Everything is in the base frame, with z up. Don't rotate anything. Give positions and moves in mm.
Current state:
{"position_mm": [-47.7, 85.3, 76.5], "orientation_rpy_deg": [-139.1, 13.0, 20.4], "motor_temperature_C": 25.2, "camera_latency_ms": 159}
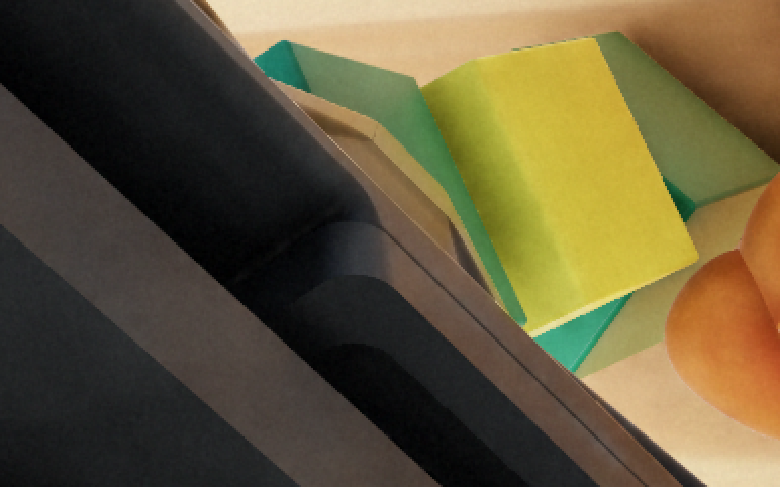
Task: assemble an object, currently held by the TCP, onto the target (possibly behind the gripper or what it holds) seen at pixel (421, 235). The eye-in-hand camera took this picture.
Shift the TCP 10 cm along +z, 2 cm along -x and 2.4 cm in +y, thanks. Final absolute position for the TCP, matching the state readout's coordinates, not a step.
[-67.7, 109.3, 176.5]
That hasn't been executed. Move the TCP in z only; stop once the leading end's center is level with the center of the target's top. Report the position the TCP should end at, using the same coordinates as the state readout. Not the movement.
[-47.7, 85.3, 71.6]
